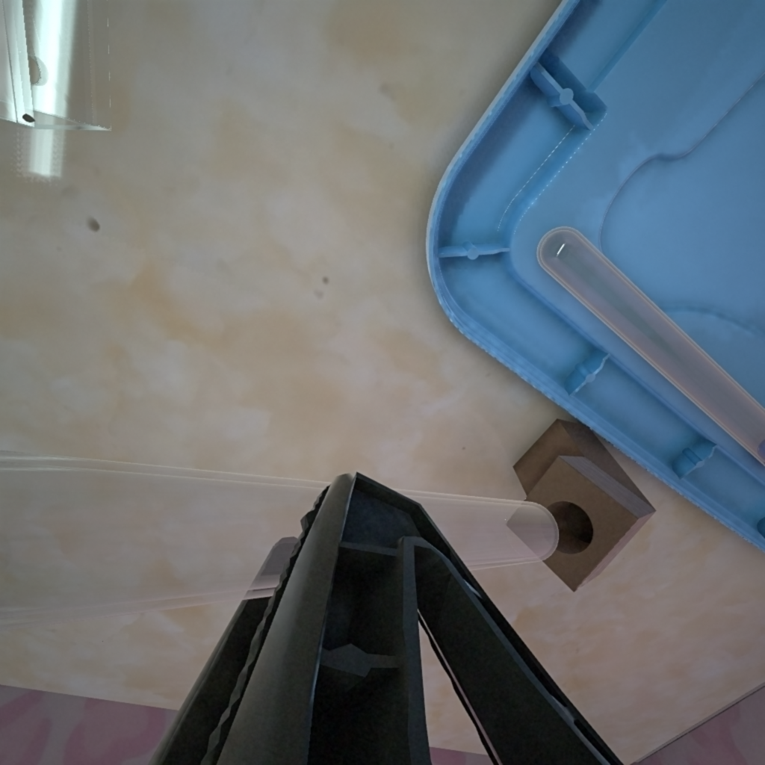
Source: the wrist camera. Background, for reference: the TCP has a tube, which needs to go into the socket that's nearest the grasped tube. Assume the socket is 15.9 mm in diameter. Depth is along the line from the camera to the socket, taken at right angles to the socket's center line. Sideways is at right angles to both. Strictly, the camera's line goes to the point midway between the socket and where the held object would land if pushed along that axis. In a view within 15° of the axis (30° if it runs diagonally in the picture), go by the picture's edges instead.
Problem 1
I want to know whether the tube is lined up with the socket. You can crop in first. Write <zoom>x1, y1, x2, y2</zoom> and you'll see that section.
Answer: <zoom>400, 380, 660, 640</zoom>
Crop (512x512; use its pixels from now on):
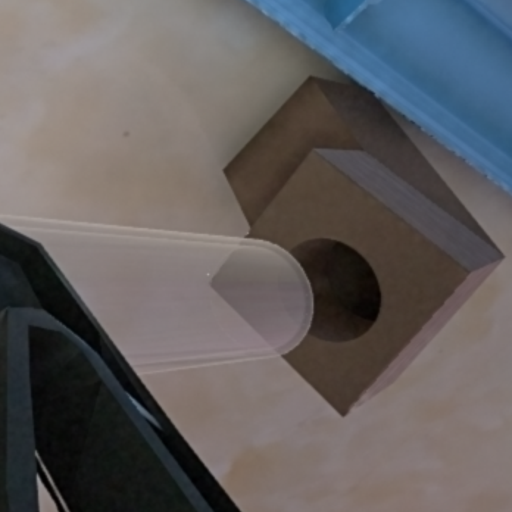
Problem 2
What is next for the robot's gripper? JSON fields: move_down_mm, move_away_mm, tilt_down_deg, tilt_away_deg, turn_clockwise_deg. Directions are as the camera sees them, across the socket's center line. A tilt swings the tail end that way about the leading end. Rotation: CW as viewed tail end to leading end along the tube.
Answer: {"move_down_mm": 1.8, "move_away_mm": 0.4, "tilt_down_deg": 6, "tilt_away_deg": 2, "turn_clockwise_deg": 0}
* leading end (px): (256, 297)
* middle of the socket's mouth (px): (327, 289)
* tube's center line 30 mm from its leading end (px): (145, 298)
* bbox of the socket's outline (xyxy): [278, 238, 381, 342]
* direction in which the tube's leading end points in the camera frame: [0.65, 0.24, 0.72]
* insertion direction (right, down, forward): [0.65, 0.14, 0.75]
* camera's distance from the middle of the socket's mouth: 15.4 cm
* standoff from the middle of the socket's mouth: 28.0 mm
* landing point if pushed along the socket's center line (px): (325, 277)
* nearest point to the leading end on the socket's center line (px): (259, 311)
